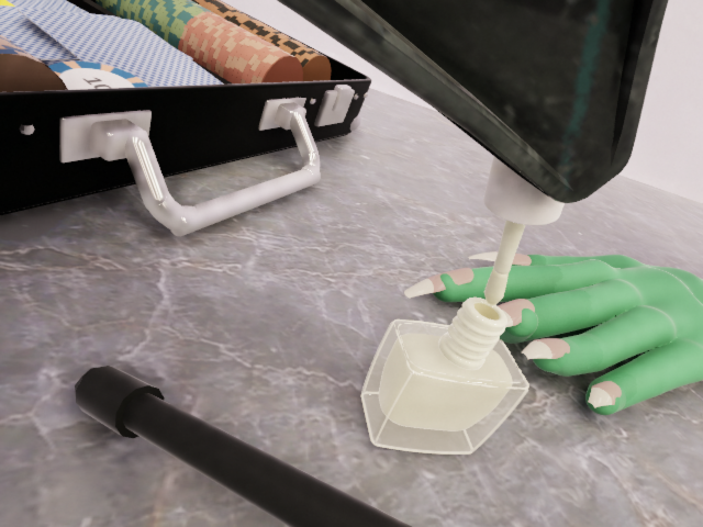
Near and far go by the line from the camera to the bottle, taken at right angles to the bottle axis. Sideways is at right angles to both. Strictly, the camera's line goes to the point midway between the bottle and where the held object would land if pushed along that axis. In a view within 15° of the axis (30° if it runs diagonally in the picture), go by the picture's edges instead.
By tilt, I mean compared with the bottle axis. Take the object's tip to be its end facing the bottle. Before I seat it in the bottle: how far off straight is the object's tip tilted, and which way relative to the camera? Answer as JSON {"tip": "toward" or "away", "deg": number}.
{"tip": "away", "deg": 12}

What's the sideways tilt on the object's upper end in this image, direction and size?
Left, 13°

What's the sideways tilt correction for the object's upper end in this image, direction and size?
Right, 13°
